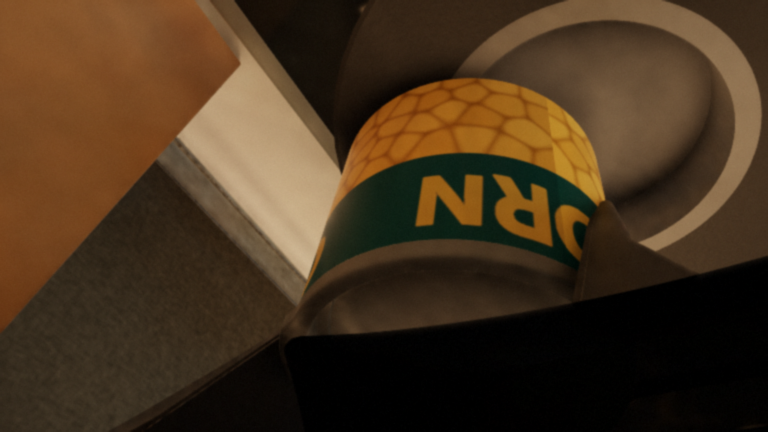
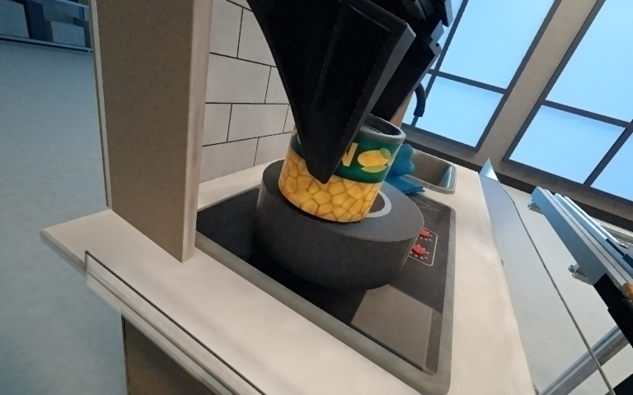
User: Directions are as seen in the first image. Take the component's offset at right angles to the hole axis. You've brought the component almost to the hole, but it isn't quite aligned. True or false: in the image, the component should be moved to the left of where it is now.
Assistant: False
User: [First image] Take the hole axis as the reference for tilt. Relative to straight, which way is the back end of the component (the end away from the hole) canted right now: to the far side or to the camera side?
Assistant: Far side
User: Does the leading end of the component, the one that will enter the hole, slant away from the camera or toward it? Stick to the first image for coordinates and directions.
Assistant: toward
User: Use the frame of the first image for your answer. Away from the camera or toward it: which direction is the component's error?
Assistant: Away from the camera.
